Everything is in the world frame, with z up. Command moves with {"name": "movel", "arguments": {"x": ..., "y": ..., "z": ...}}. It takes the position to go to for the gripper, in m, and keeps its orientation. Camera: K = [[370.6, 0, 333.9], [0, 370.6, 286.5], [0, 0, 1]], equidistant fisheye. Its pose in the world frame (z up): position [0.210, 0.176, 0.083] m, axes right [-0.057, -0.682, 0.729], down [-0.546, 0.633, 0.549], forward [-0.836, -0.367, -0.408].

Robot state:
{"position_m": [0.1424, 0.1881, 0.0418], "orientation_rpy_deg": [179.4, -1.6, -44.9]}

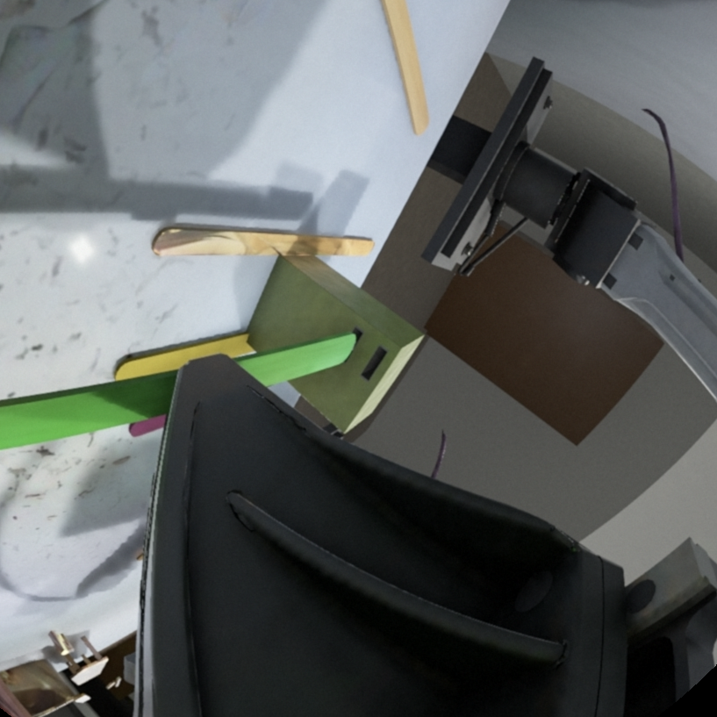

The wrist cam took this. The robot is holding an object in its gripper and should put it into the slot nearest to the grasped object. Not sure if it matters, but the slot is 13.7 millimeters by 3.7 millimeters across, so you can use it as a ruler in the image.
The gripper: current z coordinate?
0.0418

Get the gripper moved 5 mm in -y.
{"name": "movel", "arguments": {"x": 0.1424, "y": 0.1831, "z": 0.0418}}

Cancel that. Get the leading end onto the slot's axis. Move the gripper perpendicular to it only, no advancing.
{"name": "movel", "arguments": {"x": 0.1408, "y": 0.1897, "z": 0.0399}}
